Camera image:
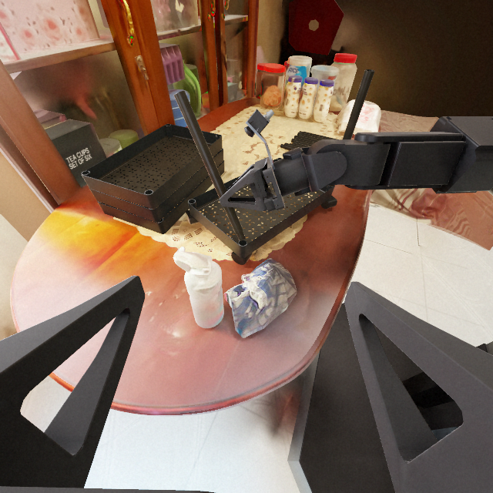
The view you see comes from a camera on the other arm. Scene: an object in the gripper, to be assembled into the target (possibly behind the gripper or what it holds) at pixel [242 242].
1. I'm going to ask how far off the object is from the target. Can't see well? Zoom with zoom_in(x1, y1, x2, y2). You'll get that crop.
zoom_in(190, 180, 290, 280)
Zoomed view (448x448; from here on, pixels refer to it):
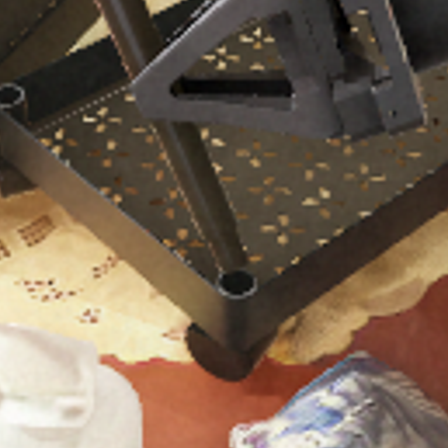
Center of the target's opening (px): (237, 282)
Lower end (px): (235, 264)
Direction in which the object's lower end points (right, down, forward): [0.35, 0.82, 0.45]
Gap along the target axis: 3.6 mm
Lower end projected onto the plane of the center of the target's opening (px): (235, 270)
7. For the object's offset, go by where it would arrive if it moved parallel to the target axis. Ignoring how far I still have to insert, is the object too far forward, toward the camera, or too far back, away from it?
It's too far back.
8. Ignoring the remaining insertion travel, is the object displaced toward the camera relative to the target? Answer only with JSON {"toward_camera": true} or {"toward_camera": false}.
{"toward_camera": false}
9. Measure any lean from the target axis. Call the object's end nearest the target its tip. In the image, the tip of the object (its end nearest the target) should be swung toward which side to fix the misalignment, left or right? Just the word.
left
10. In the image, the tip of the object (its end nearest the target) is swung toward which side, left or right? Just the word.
right
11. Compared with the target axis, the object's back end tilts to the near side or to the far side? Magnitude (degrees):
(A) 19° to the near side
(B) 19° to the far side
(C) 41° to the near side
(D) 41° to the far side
B
